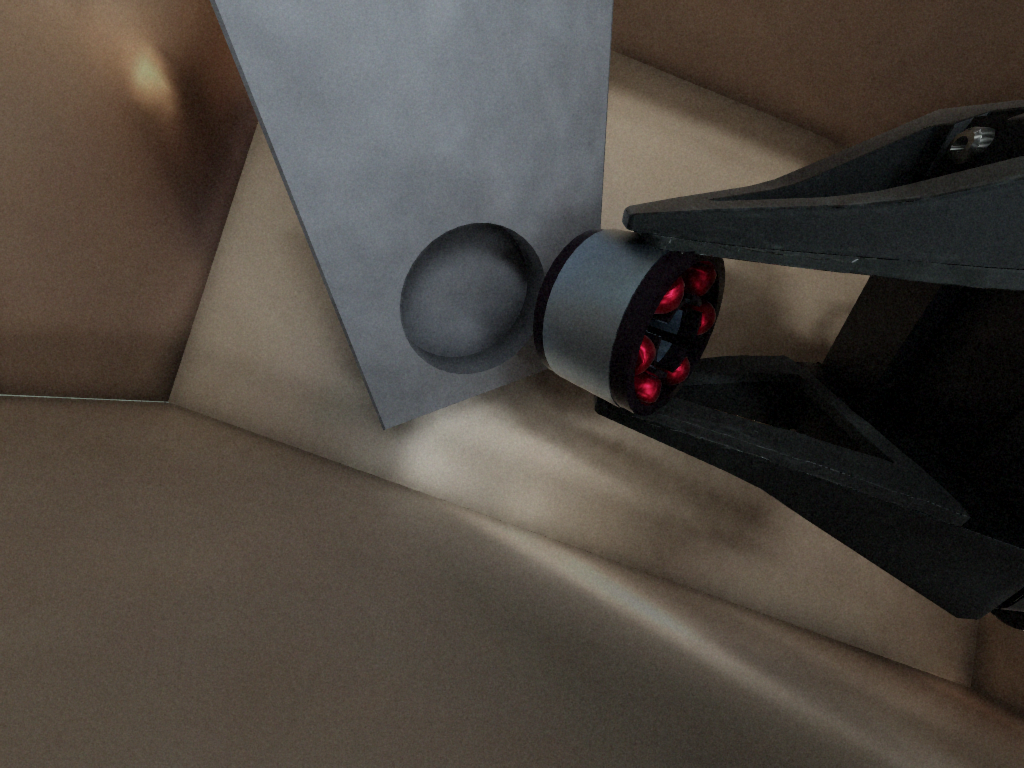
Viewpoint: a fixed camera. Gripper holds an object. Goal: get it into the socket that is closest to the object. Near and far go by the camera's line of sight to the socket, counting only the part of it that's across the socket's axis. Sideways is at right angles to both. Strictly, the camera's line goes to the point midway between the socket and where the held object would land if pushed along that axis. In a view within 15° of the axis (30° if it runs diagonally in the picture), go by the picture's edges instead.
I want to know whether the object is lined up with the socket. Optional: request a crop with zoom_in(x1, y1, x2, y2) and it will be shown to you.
zoom_in(380, 100, 830, 550)
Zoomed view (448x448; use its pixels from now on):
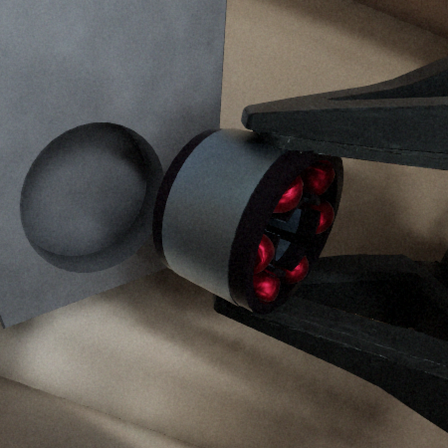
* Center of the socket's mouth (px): [98, 205]
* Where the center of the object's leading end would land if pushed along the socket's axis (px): [168, 183]
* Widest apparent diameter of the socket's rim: 157 px
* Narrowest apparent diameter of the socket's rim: 137 px
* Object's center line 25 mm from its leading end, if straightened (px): [281, 251]
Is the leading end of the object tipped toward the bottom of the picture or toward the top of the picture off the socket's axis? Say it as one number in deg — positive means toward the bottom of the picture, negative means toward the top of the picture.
+11
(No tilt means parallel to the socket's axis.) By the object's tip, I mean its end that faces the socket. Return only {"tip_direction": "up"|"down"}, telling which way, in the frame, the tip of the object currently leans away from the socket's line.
{"tip_direction": "down"}
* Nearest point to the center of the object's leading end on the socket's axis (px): [127, 231]
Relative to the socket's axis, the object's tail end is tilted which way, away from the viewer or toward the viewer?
Away
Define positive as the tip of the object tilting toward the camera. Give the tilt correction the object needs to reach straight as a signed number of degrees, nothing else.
-10
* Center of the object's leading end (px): [204, 205]
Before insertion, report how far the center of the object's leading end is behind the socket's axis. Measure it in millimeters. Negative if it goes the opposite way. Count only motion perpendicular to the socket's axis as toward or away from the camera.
+14.4
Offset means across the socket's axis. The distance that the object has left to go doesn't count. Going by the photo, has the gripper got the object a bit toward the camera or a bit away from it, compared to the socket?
A bit away from the camera, 14.4 mm.
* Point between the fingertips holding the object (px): [234, 218]
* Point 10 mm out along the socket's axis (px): [114, 220]
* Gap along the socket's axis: 16.6 mm
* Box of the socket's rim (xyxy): [20, 122, 164, 272]
